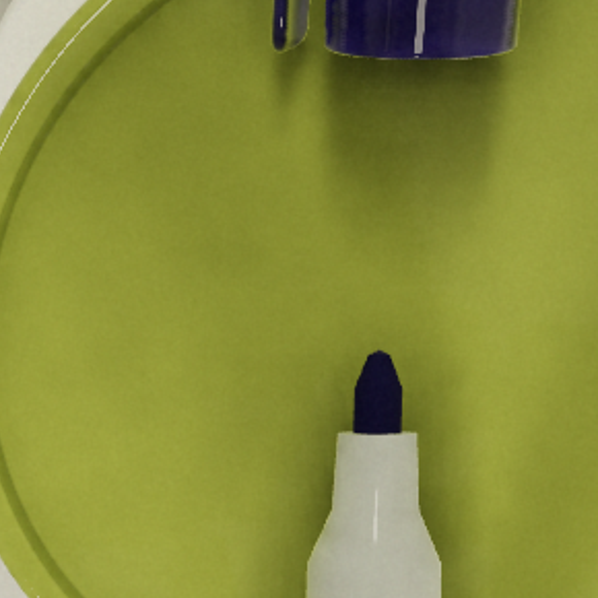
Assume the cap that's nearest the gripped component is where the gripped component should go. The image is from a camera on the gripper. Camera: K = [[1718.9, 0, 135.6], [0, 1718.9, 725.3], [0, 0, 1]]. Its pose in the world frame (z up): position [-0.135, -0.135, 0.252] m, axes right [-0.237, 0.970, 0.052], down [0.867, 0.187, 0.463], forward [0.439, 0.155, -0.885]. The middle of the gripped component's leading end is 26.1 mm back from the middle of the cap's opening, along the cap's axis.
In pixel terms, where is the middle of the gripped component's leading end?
x=379, y=349

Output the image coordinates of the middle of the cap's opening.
x=419, y=48

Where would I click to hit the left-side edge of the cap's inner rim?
x=338, y=47

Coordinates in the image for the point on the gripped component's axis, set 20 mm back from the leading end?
x=373, y=568

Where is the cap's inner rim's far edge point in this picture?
x=419, y=38

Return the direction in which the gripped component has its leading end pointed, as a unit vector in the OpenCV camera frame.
[-0.01, -0.98, -0.22]

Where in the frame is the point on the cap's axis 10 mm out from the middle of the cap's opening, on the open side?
x=412, y=174

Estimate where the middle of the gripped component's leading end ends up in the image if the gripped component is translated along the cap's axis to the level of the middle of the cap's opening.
x=394, y=42

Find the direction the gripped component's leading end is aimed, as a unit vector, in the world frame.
[-0.94, -0.22, -0.26]

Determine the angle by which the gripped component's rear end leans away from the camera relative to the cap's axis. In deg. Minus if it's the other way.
-15

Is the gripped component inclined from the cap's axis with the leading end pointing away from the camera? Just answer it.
Yes

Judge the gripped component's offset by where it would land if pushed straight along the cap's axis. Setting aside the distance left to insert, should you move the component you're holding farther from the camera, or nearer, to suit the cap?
Nearer

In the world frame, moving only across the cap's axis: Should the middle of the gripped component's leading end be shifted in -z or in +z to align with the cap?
+z

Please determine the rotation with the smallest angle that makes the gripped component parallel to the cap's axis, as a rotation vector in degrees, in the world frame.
[-4, 15, 1]
